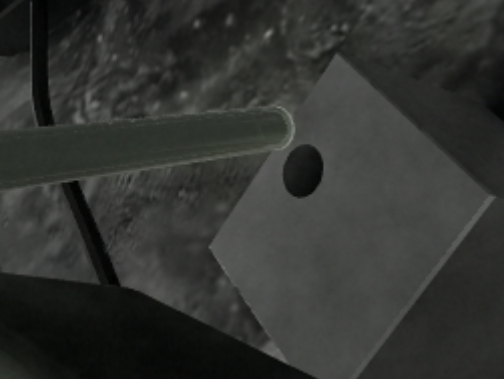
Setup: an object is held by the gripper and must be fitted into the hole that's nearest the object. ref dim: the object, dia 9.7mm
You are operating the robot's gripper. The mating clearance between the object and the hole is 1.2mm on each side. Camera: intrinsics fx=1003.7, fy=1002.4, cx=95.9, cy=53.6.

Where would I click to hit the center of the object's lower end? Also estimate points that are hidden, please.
(274, 127)

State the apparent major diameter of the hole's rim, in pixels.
54

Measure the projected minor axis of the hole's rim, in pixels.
39

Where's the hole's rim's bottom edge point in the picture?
(295, 197)

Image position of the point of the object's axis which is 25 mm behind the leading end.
(210, 135)

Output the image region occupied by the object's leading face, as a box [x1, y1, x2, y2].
[256, 105, 294, 149]

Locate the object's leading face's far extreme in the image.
(256, 124)

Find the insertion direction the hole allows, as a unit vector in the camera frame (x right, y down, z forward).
[0.81, 0.24, 0.54]

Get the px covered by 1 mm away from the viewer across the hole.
3.2

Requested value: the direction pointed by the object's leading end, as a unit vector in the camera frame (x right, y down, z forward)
[0.66, -0.01, 0.75]

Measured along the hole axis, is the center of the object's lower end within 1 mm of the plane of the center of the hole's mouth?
No

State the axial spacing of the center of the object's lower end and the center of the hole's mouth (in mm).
11

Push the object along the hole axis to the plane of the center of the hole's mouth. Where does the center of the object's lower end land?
(308, 137)

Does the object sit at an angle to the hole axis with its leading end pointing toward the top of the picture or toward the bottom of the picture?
Up

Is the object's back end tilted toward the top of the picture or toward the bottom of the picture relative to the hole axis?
Down

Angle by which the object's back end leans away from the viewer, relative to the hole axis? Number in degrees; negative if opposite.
-17.2

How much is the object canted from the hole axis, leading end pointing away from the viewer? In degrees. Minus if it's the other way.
17.2

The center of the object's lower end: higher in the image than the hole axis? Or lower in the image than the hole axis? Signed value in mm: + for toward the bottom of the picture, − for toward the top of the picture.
-8

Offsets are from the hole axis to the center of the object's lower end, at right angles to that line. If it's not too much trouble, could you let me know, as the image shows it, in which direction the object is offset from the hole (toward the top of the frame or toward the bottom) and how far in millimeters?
Toward the top of the frame, 8 mm

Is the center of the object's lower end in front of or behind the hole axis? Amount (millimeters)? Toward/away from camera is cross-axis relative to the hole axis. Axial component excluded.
1 mm behind
